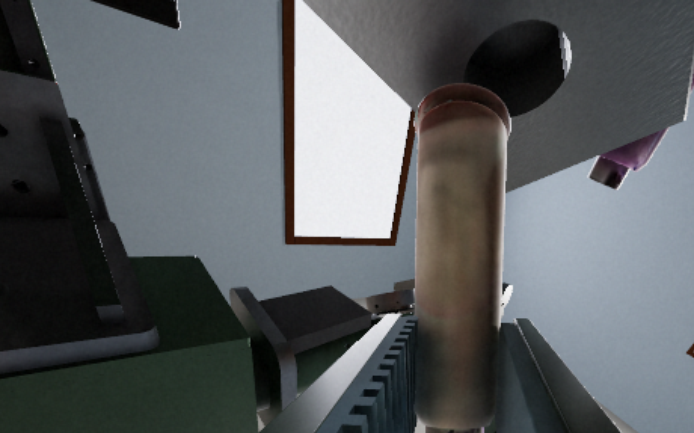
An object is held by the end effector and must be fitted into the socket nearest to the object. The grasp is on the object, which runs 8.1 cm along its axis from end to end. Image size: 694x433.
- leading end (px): [463, 122]
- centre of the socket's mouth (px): [515, 76]
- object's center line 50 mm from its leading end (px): [457, 328]
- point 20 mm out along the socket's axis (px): [527, 158]
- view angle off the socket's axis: 50 degrees
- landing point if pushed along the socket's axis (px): [458, 91]
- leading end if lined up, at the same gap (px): [520, 109]

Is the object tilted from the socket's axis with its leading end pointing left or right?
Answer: right

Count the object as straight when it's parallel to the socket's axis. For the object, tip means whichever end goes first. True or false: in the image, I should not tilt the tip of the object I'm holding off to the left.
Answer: False
